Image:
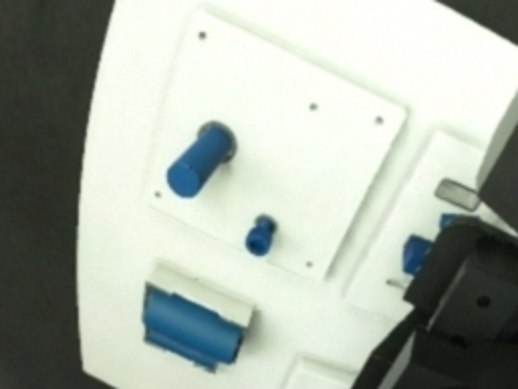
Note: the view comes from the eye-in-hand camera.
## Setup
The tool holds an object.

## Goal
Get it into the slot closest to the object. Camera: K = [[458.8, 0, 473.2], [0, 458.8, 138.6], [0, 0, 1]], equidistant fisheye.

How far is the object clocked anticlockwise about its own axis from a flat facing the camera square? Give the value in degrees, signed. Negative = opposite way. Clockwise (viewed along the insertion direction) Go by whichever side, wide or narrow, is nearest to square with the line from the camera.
-33
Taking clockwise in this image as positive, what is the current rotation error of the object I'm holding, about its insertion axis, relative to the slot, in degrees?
-16°
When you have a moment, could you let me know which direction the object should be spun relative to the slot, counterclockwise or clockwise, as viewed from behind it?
Clockwise
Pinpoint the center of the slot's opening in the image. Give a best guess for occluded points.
(459, 195)
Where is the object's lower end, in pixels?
(459, 220)
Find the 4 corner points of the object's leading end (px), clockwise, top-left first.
(441, 212), (479, 215), (476, 227), (438, 225)
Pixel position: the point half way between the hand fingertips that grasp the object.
(479, 249)
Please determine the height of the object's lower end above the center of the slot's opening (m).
0.0194 m
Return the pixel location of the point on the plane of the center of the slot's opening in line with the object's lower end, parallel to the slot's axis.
(454, 199)
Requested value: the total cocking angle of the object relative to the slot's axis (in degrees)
8°
